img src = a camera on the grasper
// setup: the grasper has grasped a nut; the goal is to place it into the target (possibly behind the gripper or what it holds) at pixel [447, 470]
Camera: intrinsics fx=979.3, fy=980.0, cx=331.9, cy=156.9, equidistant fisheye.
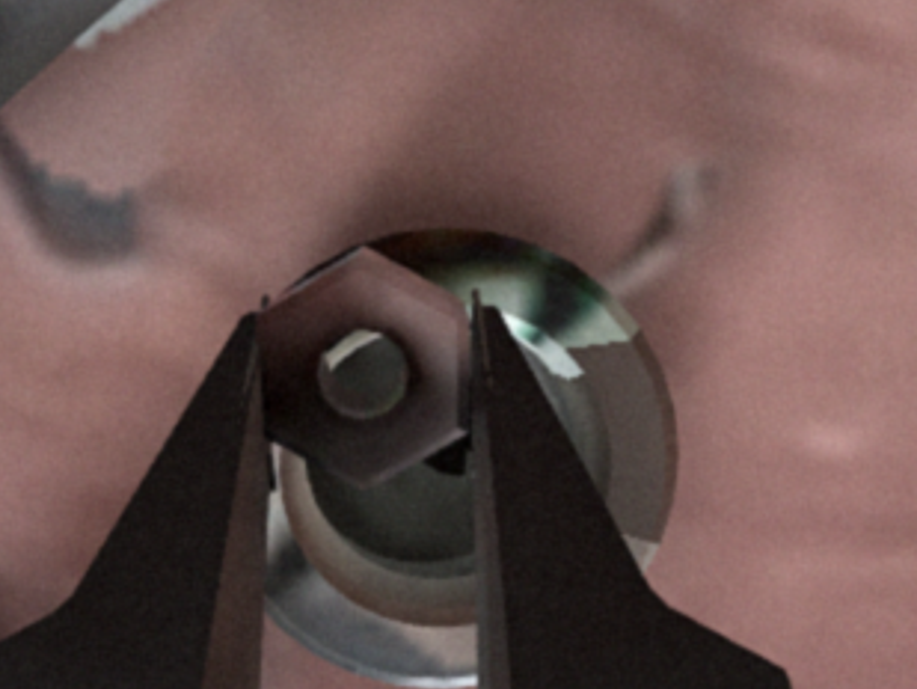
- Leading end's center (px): (366, 351)
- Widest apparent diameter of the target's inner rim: 325 px
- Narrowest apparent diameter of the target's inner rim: 312 px

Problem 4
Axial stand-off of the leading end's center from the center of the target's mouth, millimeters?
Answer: Unclear when looking along the axis: roughly 0 to 10 mm. A look from the side would settle it.
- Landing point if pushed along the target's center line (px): (367, 350)
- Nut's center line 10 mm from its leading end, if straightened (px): (361, 359)

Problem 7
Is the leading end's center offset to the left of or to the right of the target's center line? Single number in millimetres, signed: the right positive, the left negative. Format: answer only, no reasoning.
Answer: -6.2

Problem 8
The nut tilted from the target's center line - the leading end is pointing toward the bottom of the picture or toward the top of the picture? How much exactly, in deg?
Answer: 6.8 degrees up

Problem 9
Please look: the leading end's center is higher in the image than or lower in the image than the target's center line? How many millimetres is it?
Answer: 9.4 mm higher

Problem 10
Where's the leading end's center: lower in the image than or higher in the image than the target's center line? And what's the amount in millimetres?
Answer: 9.4 mm higher
